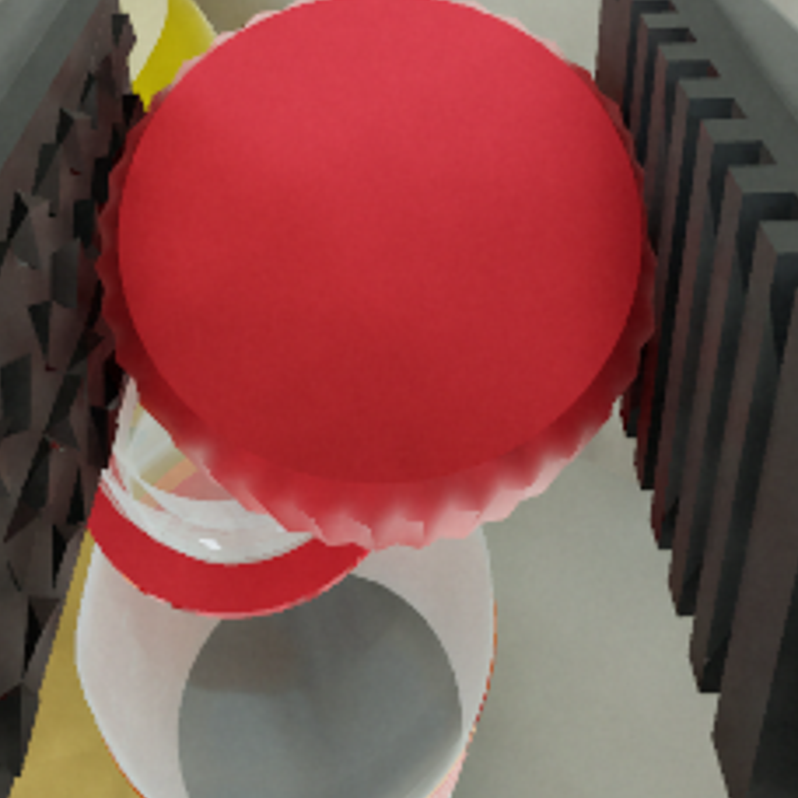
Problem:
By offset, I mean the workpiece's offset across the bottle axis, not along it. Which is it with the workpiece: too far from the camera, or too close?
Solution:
Too close to the camera, 8.4 mm.
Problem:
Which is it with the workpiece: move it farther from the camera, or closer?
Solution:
Move it farther from the camera, 8.4 mm.
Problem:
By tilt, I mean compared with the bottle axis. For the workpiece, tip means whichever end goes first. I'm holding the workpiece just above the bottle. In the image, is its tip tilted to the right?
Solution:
Yes
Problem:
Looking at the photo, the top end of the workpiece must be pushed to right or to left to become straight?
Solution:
right
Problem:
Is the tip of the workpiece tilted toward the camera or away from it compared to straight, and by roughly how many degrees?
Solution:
Away from the camera, 11.2°
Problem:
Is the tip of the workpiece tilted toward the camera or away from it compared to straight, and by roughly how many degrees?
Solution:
Away from the camera, 11.2°
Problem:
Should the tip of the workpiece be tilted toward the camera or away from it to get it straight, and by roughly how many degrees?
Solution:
Toward the camera, 11.2°
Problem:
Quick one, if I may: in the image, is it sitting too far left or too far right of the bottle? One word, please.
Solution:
right
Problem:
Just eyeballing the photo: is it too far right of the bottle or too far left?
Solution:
It's too far right.
